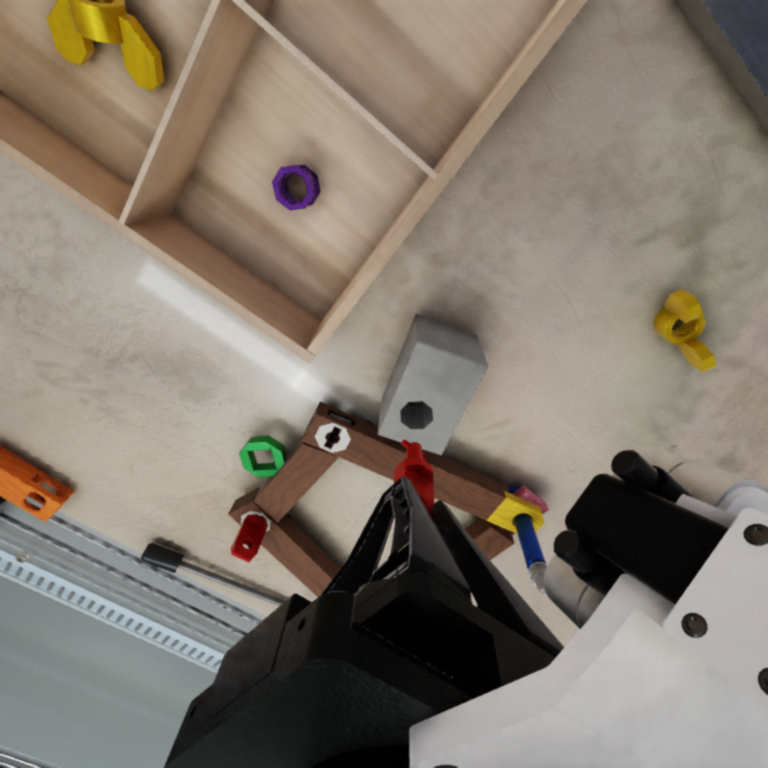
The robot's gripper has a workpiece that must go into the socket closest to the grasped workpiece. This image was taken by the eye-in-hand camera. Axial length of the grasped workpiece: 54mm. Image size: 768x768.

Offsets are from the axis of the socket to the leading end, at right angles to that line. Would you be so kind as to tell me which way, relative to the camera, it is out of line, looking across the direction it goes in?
Toward the camera

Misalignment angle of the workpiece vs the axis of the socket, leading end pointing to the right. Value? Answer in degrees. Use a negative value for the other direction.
1
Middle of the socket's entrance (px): (416, 415)
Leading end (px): (414, 446)
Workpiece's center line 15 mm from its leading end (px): (414, 464)
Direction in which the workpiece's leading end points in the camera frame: [0.07, -0.46, 0.88]
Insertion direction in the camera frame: [0.05, -0.47, 0.88]
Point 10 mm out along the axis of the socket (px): (416, 424)
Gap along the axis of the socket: 33.3 mm
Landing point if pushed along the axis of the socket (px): (413, 413)
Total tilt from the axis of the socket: 1°
